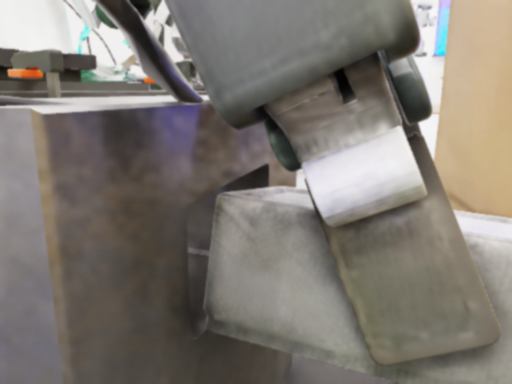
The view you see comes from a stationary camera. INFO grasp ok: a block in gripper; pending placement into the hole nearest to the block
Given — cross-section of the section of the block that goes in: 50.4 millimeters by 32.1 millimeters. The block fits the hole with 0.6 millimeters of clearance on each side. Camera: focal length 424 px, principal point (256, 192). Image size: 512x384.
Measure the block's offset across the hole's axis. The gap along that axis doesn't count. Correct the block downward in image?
No
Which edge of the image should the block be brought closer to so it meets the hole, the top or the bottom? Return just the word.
top
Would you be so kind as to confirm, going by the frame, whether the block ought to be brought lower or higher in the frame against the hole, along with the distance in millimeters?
Higher, 1.0 mm
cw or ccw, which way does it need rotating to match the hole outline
ccw
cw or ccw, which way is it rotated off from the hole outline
cw
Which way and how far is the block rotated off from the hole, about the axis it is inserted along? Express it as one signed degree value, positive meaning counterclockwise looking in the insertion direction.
-11°
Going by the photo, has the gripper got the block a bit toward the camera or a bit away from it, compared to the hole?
A bit away from the camera, 2.7 mm.
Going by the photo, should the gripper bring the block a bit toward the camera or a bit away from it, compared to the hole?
A bit toward the camera, 2.7 mm.
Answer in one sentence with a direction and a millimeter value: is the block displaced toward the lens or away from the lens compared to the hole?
It is displaced 2.7 mm away from the lens.
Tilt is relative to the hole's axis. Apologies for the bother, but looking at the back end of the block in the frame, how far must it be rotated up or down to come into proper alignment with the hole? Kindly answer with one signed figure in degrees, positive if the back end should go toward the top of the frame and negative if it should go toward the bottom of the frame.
+3°
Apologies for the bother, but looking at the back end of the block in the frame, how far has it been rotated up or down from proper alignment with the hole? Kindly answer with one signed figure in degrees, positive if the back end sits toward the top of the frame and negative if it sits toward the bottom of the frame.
-3°
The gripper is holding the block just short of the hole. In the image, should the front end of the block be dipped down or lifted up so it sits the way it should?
down
